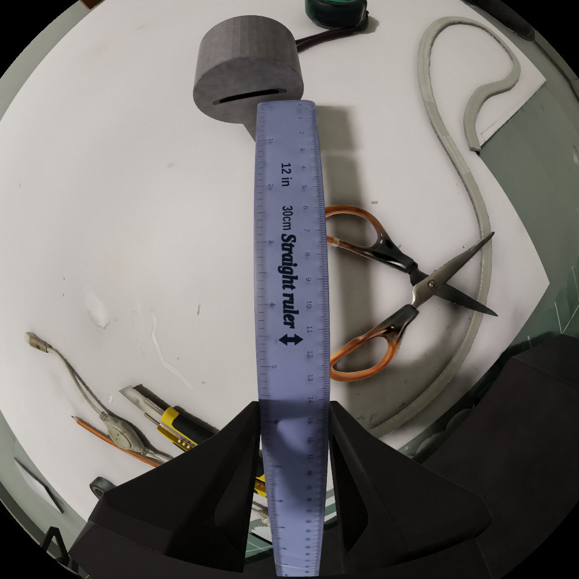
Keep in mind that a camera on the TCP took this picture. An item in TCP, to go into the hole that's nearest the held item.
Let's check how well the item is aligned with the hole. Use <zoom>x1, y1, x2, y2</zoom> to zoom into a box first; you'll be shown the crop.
<zoom>130, 10, 400, 280</zoom>
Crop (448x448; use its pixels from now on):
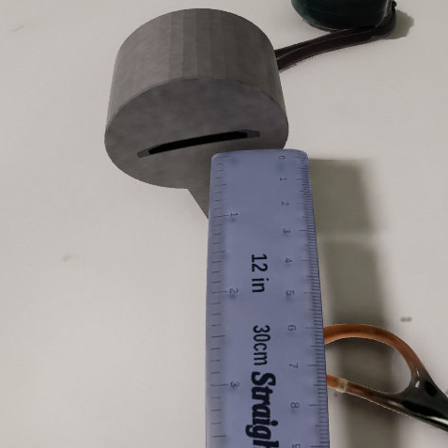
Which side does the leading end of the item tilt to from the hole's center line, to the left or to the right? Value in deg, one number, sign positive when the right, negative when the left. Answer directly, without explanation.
4
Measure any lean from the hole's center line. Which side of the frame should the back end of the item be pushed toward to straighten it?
Right
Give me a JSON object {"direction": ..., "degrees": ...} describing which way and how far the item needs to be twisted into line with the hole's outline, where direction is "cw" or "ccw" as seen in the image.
{"direction": "ccw", "degrees": 2}
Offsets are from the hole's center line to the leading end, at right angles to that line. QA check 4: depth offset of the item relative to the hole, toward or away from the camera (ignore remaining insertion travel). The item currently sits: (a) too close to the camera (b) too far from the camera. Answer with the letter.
b
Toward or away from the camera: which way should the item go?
Toward the camera
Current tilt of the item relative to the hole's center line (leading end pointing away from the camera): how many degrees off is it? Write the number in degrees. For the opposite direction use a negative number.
6
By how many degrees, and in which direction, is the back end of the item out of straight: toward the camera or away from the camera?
6°, toward the camera
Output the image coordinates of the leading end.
(259, 150)
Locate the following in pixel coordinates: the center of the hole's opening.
(196, 141)
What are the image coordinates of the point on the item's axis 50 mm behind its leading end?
(262, 276)
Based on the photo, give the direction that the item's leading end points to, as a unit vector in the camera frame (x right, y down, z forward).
[-0.03, -1.00, 0.04]
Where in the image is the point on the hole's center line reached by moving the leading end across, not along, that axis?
(197, 152)
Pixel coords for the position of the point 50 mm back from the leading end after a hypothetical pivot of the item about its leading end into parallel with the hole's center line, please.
(274, 284)
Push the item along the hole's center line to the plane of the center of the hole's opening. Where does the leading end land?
(257, 139)
